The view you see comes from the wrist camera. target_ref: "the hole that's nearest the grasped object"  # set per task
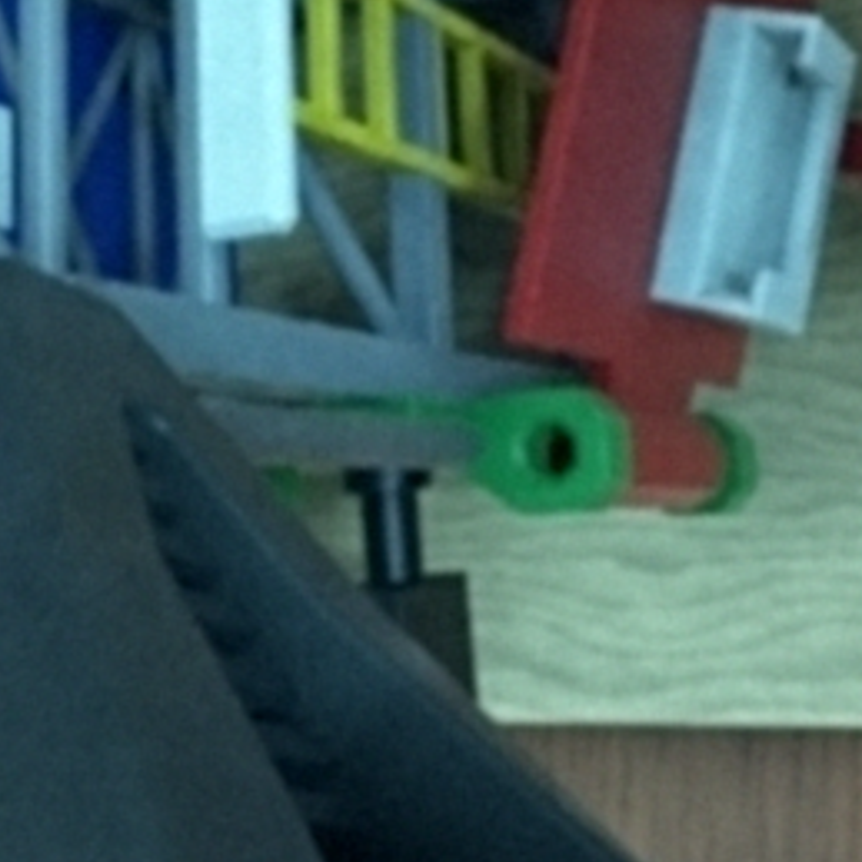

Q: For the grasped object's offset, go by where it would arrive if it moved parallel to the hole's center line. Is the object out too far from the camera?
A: Yes
